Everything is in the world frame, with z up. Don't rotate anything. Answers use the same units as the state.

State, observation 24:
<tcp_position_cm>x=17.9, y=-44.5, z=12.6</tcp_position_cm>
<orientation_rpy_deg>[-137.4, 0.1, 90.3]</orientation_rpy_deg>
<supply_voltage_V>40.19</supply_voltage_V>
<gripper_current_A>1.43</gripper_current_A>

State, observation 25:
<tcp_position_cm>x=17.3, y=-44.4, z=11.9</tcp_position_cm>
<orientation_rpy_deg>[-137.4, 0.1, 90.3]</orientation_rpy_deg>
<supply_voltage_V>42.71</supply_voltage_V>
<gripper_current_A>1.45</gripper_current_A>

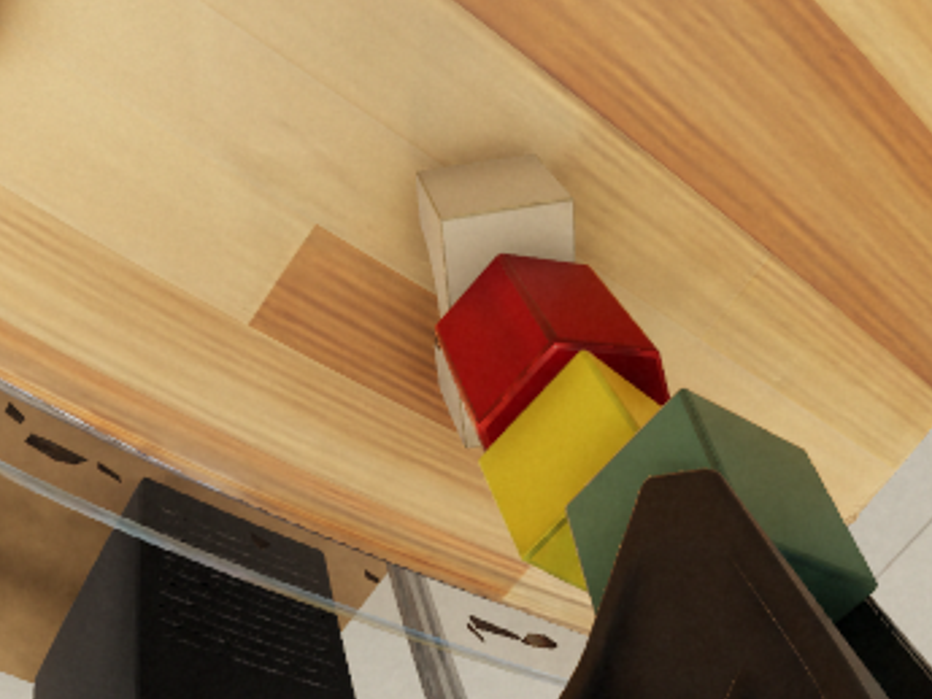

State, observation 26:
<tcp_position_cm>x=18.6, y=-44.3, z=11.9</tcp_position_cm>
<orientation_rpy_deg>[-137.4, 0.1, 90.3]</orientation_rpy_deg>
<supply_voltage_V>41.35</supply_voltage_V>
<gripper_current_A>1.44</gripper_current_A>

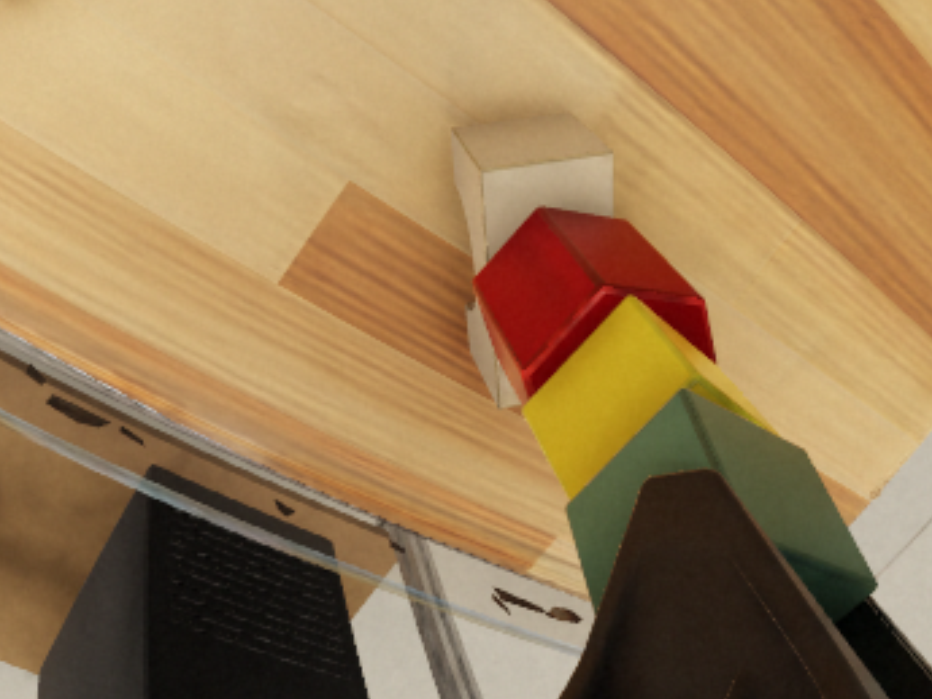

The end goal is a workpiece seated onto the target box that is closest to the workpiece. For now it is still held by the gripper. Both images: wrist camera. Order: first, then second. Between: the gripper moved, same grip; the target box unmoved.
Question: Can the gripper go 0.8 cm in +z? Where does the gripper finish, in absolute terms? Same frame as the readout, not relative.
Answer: x=18.6, y=-44.3, z=12.7

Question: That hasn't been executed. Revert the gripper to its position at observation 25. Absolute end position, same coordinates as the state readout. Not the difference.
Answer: x=17.3, y=-44.4, z=11.9

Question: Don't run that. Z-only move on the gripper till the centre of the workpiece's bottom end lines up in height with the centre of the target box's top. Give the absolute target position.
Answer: x=18.6, y=-44.3, z=11.4
